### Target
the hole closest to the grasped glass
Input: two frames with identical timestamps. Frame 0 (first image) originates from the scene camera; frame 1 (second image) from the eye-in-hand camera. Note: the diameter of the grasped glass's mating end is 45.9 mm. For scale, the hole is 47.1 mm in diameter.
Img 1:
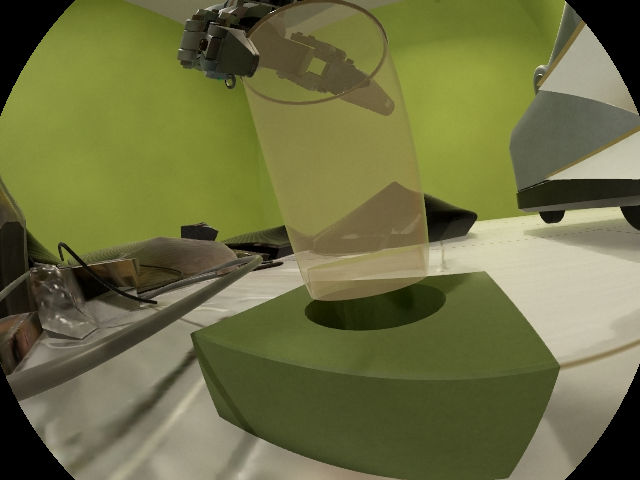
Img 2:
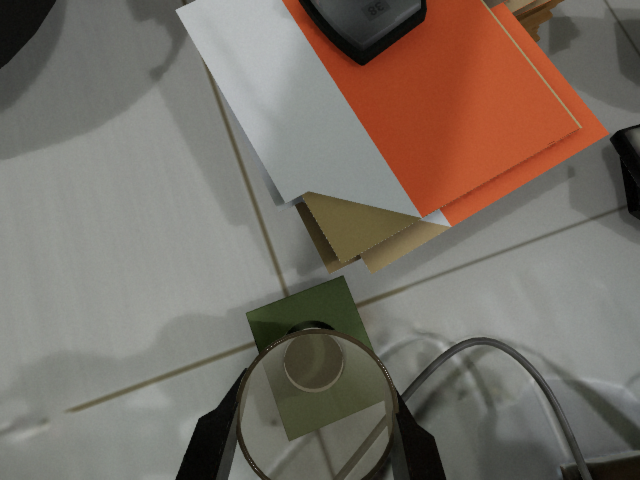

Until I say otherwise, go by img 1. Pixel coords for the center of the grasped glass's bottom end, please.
(369, 283)
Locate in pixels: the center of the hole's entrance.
(374, 300)
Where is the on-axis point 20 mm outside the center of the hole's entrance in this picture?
(368, 241)
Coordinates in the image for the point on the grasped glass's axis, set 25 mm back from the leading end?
(354, 209)
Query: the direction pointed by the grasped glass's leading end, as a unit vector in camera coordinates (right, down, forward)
[0.20, 0.98, -0.06]
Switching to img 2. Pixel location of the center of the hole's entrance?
(312, 355)
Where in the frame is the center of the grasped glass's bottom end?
(313, 358)
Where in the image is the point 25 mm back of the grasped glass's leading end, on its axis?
(314, 368)
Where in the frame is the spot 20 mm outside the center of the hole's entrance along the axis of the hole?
(312, 359)
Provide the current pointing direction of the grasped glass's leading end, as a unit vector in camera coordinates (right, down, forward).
[-0.03, 0.10, 0.99]
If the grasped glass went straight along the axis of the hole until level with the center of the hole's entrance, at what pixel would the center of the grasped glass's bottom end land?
(313, 357)
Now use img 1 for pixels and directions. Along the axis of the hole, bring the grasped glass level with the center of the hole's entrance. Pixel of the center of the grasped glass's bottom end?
(370, 301)
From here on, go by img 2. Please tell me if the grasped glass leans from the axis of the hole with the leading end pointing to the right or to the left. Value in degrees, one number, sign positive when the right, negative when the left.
0
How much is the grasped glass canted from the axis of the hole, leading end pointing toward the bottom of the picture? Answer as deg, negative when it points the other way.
-6
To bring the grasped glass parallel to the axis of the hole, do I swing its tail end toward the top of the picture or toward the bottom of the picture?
Up
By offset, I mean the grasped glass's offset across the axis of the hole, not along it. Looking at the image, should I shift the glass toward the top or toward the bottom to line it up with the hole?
Shift it toward the top of the image.
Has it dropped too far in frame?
Yes
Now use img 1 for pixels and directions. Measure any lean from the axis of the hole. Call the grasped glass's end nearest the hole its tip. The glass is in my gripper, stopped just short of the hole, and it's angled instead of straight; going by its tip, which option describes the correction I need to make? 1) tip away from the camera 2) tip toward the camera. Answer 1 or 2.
1
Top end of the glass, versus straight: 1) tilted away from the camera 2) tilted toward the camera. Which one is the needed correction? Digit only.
2
